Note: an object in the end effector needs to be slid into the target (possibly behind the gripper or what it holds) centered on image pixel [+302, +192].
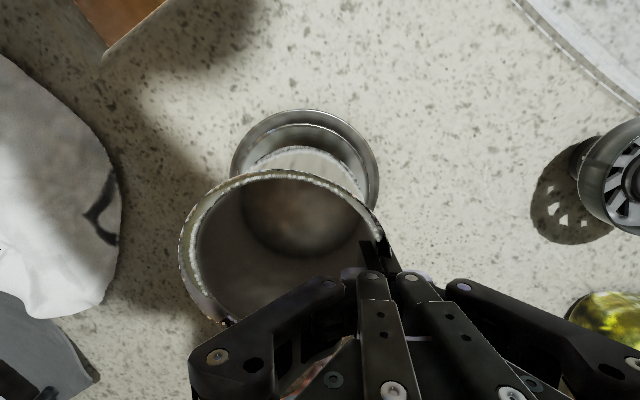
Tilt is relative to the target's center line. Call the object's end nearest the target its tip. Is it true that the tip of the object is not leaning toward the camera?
No
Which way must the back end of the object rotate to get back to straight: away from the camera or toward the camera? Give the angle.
Toward the camera, 3.7°
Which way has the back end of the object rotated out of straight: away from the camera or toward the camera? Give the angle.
Away from the camera, 3.7°
